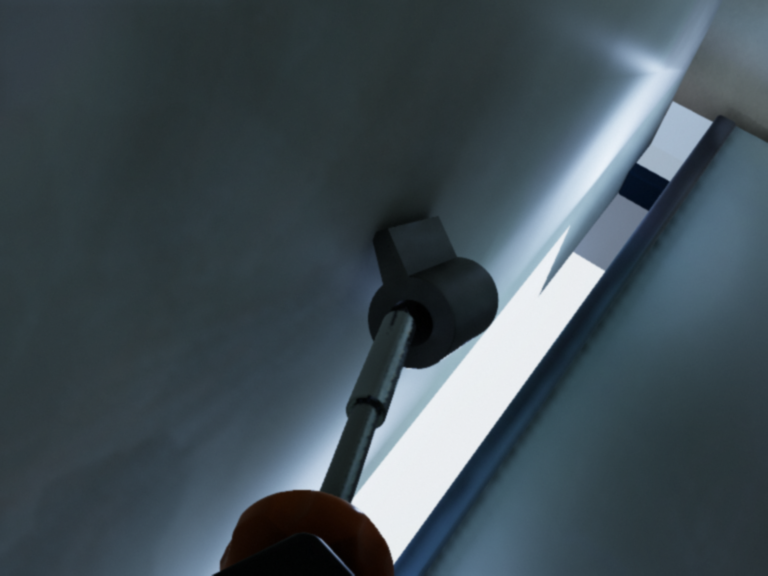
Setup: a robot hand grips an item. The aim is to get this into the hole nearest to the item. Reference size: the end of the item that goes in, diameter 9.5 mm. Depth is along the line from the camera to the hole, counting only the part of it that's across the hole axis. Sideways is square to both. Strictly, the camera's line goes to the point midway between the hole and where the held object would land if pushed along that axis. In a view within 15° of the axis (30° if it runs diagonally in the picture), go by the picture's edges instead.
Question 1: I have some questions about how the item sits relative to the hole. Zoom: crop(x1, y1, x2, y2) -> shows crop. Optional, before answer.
crop(340, 230, 460, 350)
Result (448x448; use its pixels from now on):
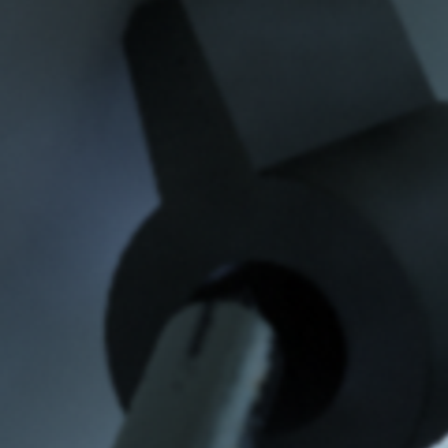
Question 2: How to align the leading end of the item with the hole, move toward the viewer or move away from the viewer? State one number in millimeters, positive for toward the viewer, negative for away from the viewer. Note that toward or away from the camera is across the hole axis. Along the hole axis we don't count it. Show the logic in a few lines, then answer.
Leading end at (244, 294), hole at (262, 348)
Gap along the axis ≈ 3.4 mm
Pushed straight in, it lands at (262, 286)
Its miss has a component of 27.7 px toward the viewer
Scale that way ≈ 11.54 px/mm
Offset = 27.7 / 11.54 = 2.4 mm
So: -2.4
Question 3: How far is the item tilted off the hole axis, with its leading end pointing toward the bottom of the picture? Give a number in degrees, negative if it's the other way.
-18
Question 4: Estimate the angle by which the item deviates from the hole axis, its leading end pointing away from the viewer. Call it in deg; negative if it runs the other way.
+7
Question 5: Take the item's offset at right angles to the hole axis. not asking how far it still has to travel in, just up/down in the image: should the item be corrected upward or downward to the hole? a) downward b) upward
a
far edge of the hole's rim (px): (190, 383)
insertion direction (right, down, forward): [0.42, -0.17, 0.89]
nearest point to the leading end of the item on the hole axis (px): (245, 357)
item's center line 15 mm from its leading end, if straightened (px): (163, 333)
